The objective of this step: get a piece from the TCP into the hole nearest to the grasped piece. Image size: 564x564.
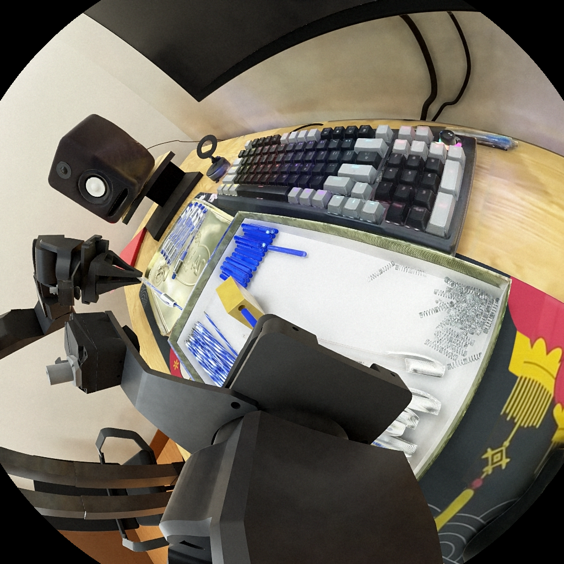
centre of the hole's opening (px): (241, 307)
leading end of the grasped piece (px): (244, 311)
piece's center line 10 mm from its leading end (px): (249, 317)
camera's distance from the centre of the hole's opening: 21.6 cm
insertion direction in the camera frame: [-0.49, -0.57, 0.66]
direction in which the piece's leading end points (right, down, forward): [-0.57, -0.45, 0.69]
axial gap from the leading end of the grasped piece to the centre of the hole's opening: 0.006 m
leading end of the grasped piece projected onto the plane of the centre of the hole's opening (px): (241, 306)
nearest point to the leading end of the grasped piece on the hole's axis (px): (244, 312)
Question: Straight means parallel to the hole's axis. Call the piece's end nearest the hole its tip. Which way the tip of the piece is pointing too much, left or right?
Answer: It points too much to the left.
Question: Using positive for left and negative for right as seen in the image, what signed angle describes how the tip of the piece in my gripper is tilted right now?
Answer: 7°
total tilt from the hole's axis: 8 deg
